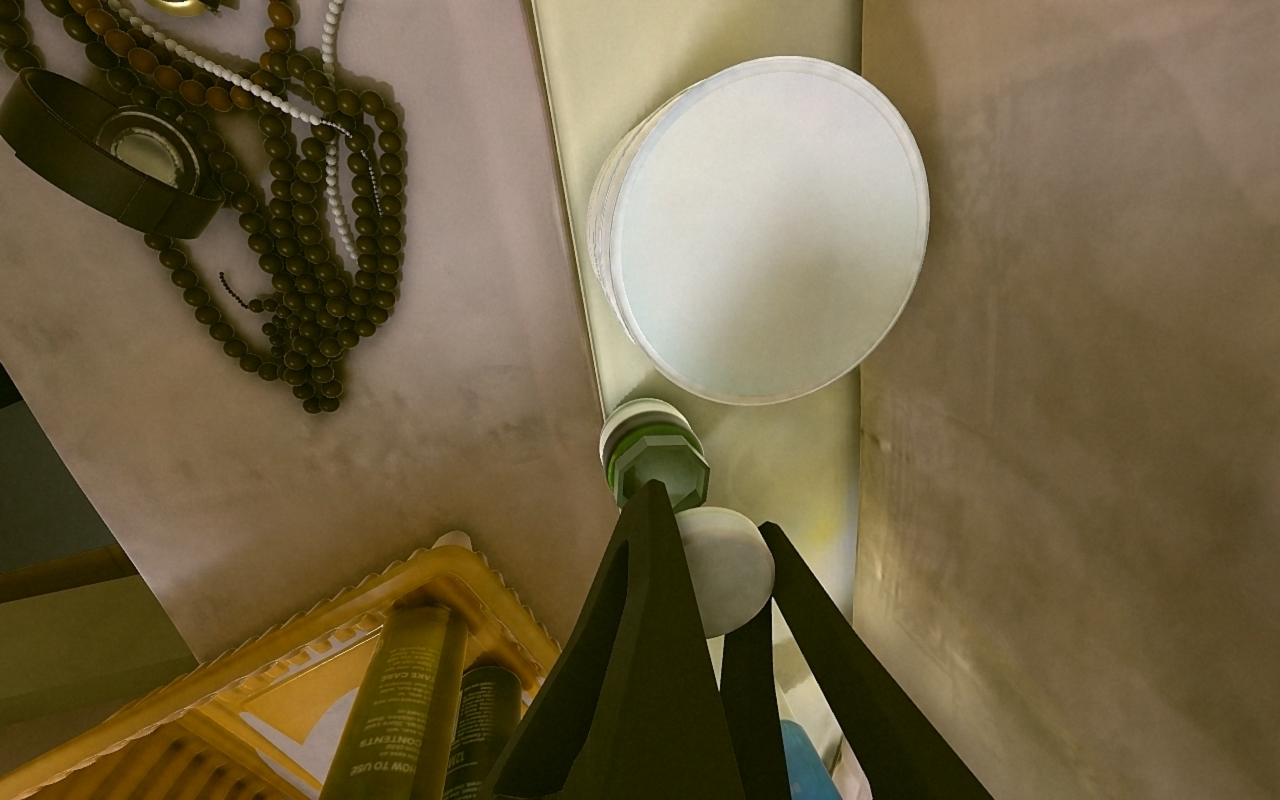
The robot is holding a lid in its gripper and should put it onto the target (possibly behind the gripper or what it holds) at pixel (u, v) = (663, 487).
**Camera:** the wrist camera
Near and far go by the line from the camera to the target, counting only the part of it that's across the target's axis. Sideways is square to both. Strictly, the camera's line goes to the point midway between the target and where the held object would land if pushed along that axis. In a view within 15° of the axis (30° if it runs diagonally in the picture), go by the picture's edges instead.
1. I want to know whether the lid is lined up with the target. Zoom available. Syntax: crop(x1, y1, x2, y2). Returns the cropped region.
crop(490, 380, 800, 690)
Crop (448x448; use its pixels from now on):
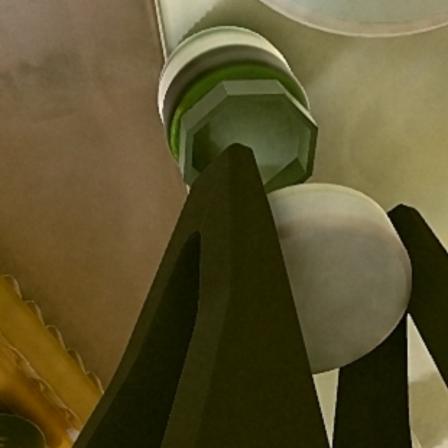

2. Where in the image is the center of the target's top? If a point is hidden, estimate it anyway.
(251, 154)

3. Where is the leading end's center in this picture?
(300, 263)

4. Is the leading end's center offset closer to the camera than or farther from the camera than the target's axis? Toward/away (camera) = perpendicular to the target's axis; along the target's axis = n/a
Farther

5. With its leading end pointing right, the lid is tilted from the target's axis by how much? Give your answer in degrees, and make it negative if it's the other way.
2

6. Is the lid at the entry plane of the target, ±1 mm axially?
No

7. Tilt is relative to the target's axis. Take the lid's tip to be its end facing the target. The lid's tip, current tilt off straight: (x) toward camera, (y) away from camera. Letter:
x

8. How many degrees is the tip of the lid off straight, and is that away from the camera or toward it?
2°, toward the camera

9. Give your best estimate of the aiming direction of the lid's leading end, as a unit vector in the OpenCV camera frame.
[-0.16, -0.41, 0.90]

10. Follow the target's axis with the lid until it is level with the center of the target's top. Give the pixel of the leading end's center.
(266, 184)

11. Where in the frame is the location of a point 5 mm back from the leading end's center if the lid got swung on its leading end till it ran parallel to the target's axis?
(309, 283)

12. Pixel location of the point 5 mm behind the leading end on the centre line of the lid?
(308, 285)

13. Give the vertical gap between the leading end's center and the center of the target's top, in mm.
23.5
